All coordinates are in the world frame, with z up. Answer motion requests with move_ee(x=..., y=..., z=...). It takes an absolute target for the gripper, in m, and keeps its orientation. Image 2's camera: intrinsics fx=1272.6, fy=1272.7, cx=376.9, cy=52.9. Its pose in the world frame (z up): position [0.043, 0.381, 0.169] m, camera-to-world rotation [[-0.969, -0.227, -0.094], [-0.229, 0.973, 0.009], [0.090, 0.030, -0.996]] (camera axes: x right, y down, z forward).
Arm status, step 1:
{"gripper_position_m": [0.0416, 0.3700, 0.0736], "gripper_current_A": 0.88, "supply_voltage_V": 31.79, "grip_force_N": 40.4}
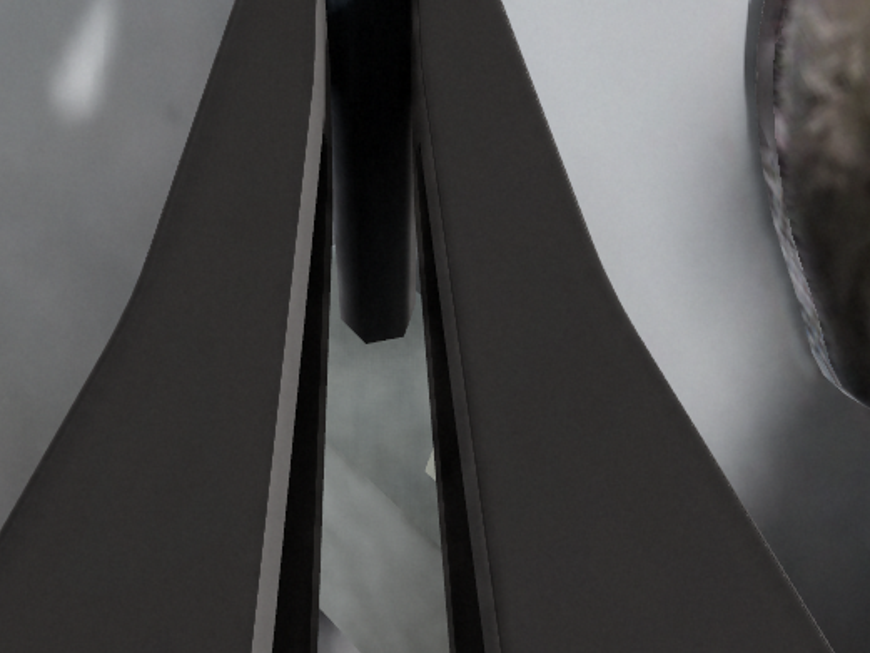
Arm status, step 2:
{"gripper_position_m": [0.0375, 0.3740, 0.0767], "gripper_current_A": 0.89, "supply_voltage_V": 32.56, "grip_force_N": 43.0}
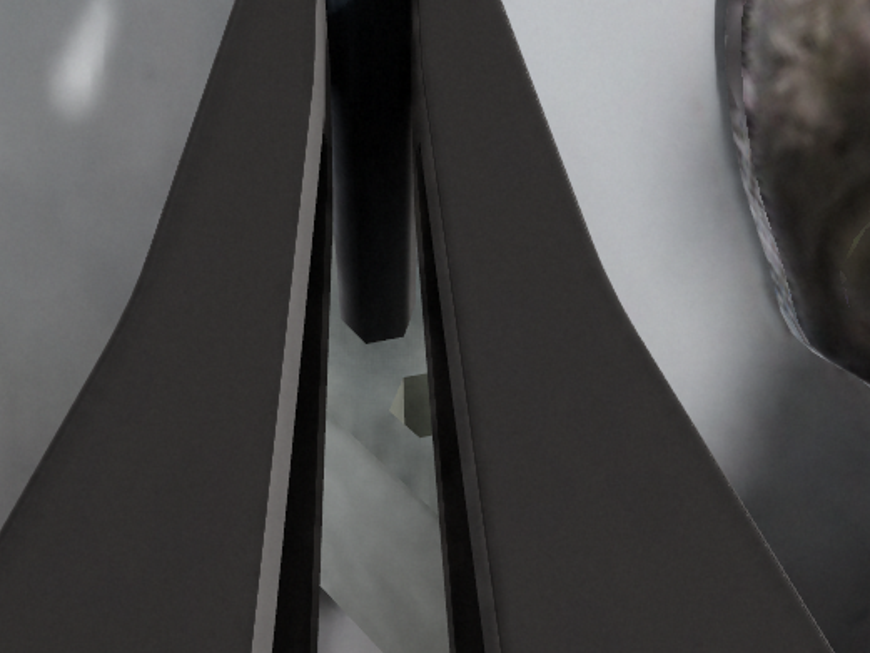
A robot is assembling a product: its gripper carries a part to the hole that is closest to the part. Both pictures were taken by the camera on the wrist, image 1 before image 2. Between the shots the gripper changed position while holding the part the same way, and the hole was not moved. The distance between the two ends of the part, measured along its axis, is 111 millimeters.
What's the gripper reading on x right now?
0.0375
